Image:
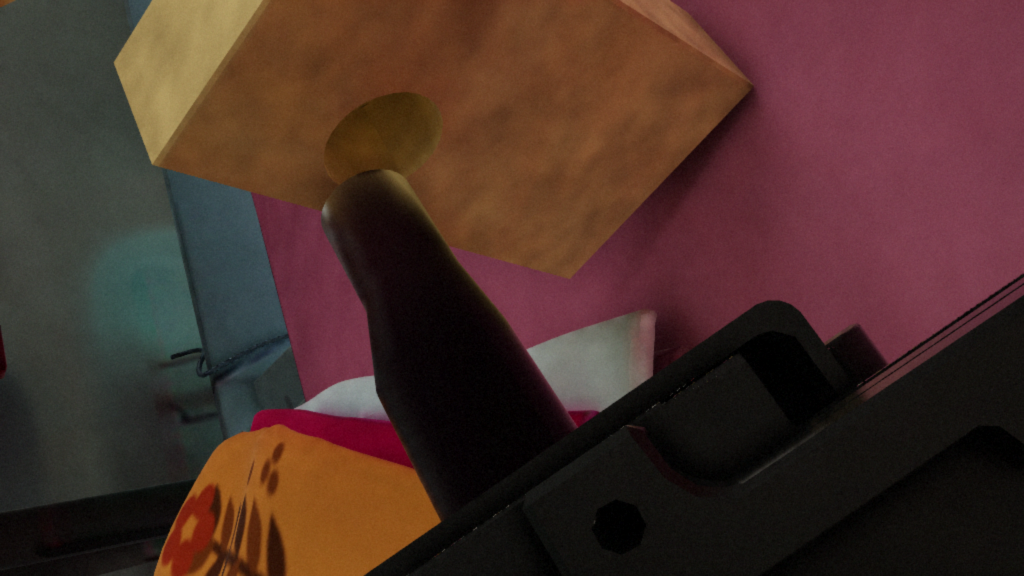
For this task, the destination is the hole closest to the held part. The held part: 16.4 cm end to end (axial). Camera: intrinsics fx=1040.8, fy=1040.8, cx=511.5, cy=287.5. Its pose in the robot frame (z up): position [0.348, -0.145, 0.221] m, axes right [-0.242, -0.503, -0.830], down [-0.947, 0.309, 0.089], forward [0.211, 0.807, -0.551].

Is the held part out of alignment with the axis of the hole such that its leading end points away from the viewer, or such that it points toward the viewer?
away

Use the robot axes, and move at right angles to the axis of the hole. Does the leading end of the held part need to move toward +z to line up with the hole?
no

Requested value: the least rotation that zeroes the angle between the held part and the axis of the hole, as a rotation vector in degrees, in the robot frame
[1, -2, -4]

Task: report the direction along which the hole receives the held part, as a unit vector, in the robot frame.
[0.90, 0.43, 0.00]

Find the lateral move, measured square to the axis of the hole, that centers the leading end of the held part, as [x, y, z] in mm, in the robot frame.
[2.2, -4.5, -6.9]

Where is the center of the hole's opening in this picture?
[384, 143]

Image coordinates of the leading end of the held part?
[365, 205]

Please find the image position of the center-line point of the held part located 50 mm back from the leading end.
[475, 411]

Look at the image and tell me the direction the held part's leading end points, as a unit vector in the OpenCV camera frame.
[-0.42, -0.68, 0.60]

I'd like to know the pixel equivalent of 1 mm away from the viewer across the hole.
3.7

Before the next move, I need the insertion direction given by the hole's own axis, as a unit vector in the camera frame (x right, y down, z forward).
[-0.43, -0.72, 0.54]

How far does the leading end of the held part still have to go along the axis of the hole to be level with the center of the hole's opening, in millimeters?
11.3 mm

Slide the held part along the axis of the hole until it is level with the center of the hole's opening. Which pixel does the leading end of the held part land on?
[344, 164]

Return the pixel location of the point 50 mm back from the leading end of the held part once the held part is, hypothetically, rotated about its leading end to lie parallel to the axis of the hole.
[480, 423]

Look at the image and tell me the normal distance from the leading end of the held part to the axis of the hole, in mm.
8.6 mm
